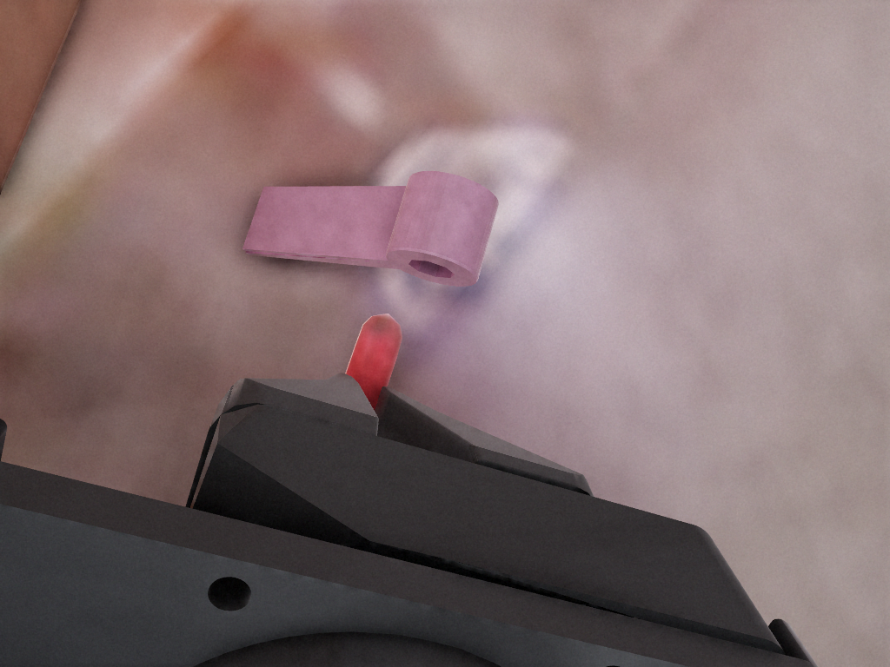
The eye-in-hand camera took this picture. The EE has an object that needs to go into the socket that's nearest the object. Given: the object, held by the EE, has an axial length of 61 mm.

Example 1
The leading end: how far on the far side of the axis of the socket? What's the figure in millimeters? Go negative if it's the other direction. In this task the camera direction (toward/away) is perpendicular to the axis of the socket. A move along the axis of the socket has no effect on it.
-2
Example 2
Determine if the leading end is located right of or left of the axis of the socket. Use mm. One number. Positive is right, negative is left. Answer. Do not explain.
-7
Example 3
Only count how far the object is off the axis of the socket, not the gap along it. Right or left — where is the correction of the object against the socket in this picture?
Right
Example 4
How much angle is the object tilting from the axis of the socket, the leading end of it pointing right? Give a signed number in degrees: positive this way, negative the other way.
+1
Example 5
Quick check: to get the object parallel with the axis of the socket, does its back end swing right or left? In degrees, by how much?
right, 1 degree
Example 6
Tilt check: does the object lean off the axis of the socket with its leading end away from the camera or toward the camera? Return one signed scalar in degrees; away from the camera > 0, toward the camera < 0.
-15
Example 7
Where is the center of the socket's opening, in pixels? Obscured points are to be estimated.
(431, 269)
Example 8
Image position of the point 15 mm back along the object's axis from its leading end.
(367, 377)
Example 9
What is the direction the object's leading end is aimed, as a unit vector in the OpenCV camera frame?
[0.30, -0.95, -0.05]
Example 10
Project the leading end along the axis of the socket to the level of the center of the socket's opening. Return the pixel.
(404, 258)
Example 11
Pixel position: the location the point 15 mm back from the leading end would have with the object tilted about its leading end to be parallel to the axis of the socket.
(368, 377)
